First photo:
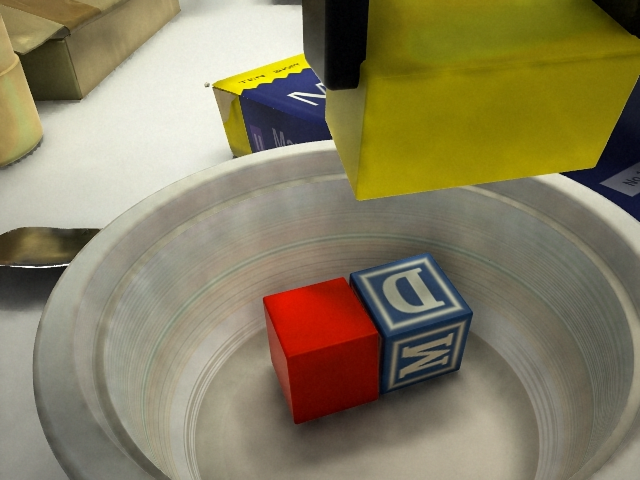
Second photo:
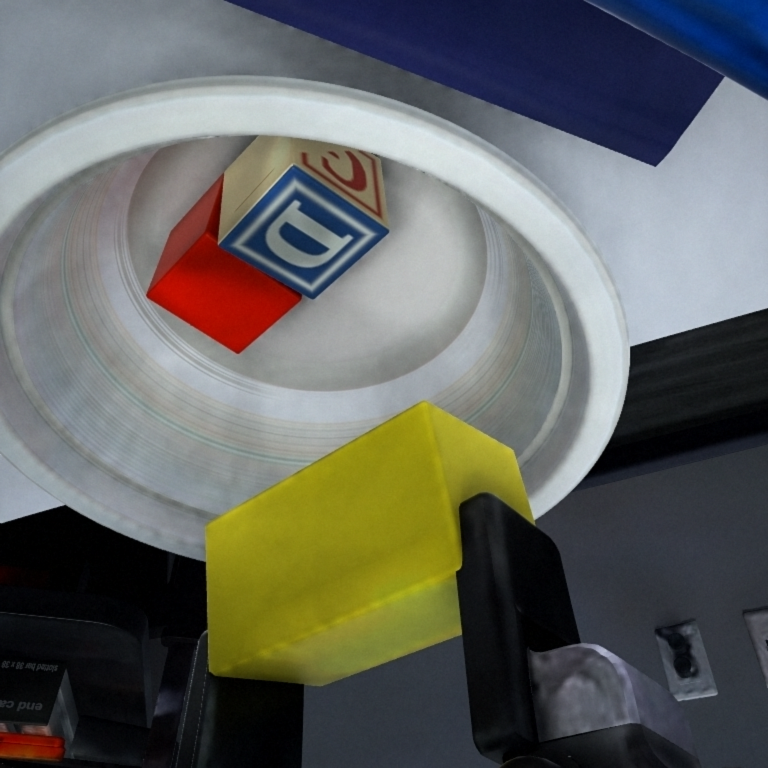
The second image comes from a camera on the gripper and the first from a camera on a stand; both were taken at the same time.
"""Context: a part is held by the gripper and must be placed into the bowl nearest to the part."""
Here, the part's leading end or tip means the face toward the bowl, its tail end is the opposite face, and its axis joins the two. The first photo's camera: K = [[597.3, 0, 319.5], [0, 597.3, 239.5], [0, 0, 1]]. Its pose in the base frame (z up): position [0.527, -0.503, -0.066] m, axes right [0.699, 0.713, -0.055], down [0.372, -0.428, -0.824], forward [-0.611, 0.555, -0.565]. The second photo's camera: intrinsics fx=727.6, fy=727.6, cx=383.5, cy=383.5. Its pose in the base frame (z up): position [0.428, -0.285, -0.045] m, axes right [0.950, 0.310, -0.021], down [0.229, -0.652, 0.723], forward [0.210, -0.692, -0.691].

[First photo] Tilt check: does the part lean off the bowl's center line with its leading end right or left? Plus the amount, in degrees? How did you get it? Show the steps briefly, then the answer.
Leading end at [455, 143]
20 mm back along its center line: [474, 65]
If it were straight, that would be at [462, 55]
The difference has a component of 11.0 px right
At about 4.97 px/mm, that's 11.0 / 4.97 = 2.2 mm
Its tail end leans asin(2.2 / 20) = 6° that way, so its leading end points left
So: 6° left
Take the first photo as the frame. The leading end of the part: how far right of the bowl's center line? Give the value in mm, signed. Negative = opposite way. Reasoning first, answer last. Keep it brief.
Leading end at [455, 143], bowl at [358, 270]
Gap along the axis ≈ 31.8 mm
Pushed straight in, it lands at [446, 256]
Its miss has a component of 87.8 px right
Scale that way ≈ 3.95 px/mm
Offset = 87.8 / 3.95 = 22.2 mm
So: 22.2
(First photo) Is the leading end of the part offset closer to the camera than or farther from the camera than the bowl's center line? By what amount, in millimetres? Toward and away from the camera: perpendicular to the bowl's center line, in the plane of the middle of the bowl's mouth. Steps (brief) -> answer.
The first photo: leading end at [455, 143], bowl at [358, 270]
The second photo: leading end at [356, 486], bowl at [286, 410]
Let g be the gap along the axis, d the offset away from the first photo's camera, and s the offset to the right in the first photo
s ≈ 22.2 mm
In the first photo it looks 28.4 mm out along the axis: 0.79 g + 0.61 d - 0.06 s = 28.4
In the second photo it looks 12.4 mm out along the axis: 0.76 g - 0.56 d - 0.34 s = 12.4
Solving: g = 31.8 mm, d = 7.5 mm
So: 7.5 mm farther
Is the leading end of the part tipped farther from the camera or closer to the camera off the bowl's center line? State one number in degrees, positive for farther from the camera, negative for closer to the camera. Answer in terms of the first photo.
13
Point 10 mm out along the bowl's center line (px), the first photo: [357, 237]
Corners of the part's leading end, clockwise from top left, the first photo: [324, 119], [536, 95], [596, 169], [356, 202]
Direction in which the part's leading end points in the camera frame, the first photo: [-0.03, 0.67, 0.74]
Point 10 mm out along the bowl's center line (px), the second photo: [281, 443]
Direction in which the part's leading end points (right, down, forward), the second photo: [-0.16, -0.82, 0.55]
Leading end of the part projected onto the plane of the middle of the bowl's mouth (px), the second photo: [362, 368]
